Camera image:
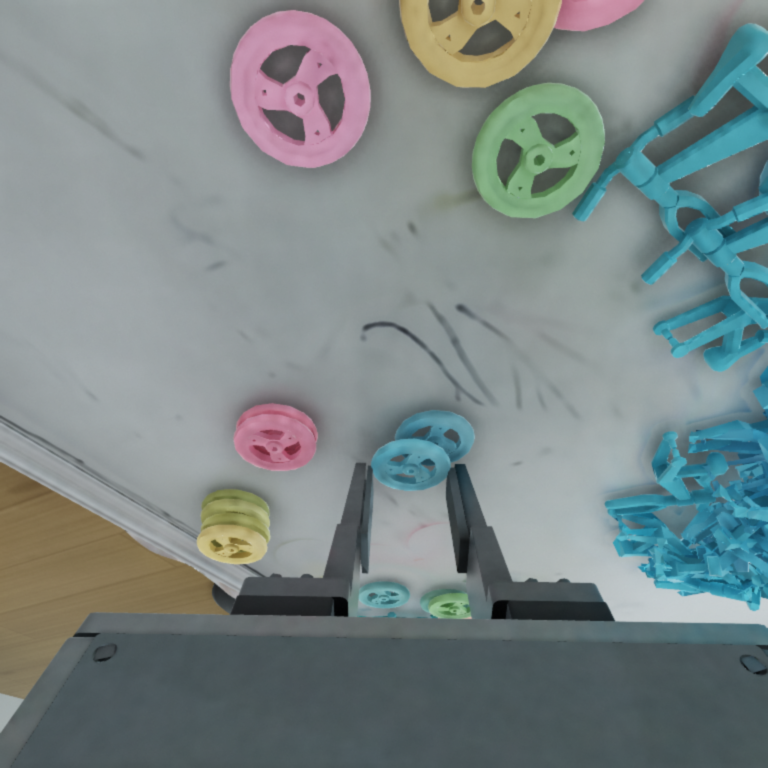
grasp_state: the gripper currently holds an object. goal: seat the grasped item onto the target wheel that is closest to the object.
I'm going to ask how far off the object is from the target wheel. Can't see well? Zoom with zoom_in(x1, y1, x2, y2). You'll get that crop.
zoom_in(270, 330, 510, 570)
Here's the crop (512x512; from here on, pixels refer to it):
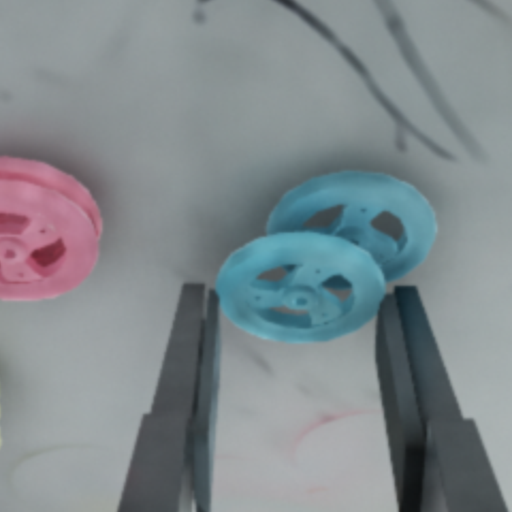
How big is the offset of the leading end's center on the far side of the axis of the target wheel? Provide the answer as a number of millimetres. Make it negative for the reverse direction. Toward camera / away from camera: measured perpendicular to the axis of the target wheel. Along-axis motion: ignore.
7
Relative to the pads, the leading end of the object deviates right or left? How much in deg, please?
Right, 0.4 degrees
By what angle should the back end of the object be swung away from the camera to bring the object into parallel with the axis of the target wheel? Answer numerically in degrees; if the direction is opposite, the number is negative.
-0.8
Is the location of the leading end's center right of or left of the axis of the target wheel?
Left
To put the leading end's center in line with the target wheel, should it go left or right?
Right
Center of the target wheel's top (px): [351, 243]
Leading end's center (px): [300, 279]
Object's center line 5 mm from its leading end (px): [300, 301]
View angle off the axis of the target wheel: 51.4 degrees
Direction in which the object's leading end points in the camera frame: [0.03, -0.71, 0.70]
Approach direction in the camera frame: [0.01, -0.70, 0.72]
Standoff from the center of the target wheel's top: 2 mm
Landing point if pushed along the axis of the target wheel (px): [299, 269]
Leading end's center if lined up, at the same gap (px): [352, 253]
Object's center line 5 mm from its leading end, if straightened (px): [301, 301]
